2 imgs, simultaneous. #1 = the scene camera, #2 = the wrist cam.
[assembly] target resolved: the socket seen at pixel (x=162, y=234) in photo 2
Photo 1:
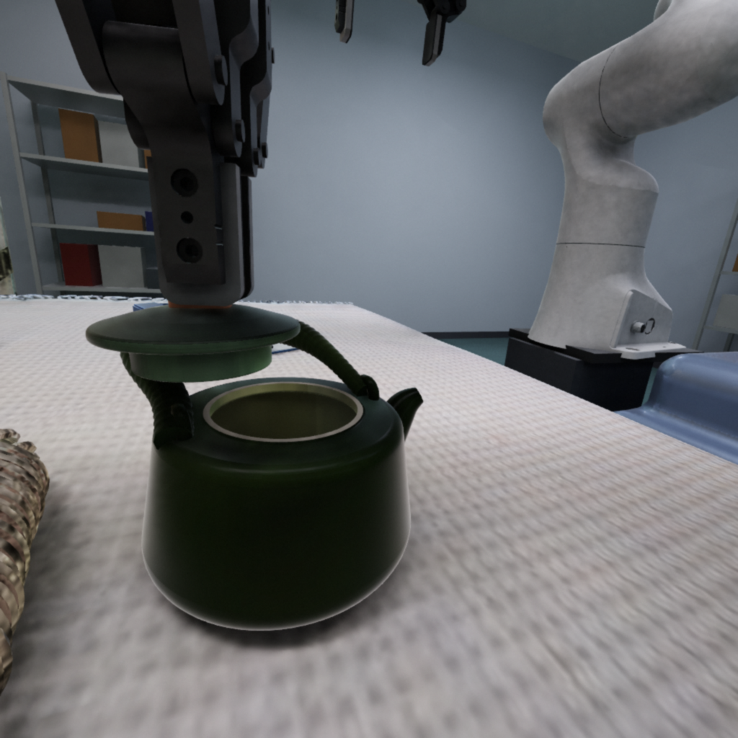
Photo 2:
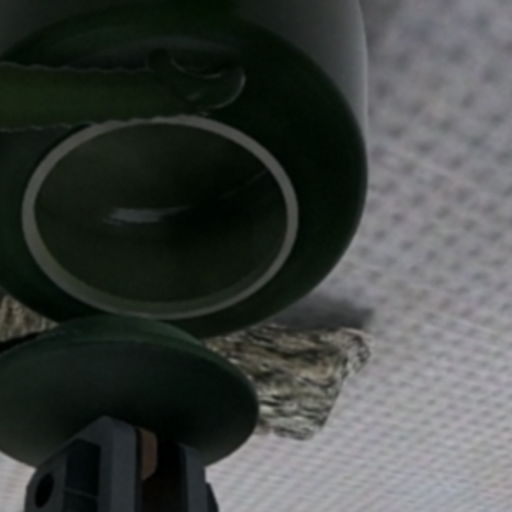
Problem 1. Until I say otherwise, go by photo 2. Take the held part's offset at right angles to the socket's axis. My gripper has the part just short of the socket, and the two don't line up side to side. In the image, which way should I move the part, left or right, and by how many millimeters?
Right, 9.7 mm
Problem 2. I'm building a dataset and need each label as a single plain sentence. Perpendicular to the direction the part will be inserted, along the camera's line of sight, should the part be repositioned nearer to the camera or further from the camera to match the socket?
It should be repositioned nearer to the camera.
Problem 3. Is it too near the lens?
No
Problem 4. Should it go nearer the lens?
Yes
